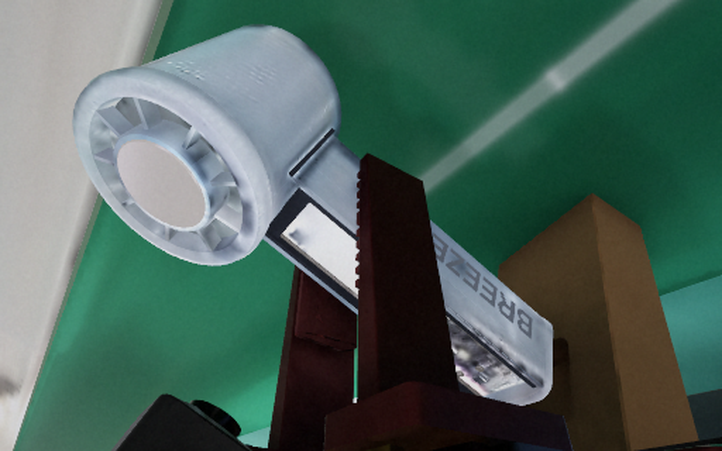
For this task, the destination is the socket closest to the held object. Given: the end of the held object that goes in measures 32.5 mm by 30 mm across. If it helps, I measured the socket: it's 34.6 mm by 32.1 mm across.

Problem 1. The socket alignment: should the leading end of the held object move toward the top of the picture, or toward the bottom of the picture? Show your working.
Leading end at (517,368), socket at (534,389)
Gap along the axis ≈ 9.1 mm
Pushed straight in, it lands at (538,381)
Its miss has a component of 9.0 px toward the top of the picture
Scale that way ≈ 2.84 px/mm
Offset = 9.0 / 2.84 = 3.2 mm
Answer: Down
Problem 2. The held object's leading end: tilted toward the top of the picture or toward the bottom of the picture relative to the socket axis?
Down
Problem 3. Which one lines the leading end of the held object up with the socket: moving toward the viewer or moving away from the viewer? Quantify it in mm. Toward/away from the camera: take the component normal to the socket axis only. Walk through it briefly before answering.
Leading end at (517,368), socket at (534,389)
Gap along the axis ≈ 9.1 mm
Pushed straight in, it lands at (538,381)
Its miss has a component of 0.7 px away from the viewer
Scale that way ≈ 1.79 px/mm
Offset = 0.7 / 1.79 = 0.4 mm
Answer: Toward, 0.4 mm
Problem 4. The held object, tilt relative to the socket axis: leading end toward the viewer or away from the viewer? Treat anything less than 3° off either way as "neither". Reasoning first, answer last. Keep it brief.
If it were straight, the held object would be seen about 59° from end-on
It's seen about 55° from end-on
Its back end leans 59 - 55 = 4° toward the viewer, so its leading end points away from the viewer
Answer: Away
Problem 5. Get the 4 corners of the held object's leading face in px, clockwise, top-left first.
(490,345), (554,318), (553,398), (479,419)
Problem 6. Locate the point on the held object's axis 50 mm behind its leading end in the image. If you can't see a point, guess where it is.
(413,280)
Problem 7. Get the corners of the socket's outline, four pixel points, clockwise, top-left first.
(506,364), (567,332), (572,423), (500,448)
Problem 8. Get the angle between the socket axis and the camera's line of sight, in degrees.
56°
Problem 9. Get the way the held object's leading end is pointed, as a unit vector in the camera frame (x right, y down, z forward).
[0.76, 0.64, 0.15]
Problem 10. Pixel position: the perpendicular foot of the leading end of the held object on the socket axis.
(513,376)
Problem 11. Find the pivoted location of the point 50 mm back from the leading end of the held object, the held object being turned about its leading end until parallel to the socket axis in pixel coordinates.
(400,292)
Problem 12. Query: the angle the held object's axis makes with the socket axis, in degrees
8°
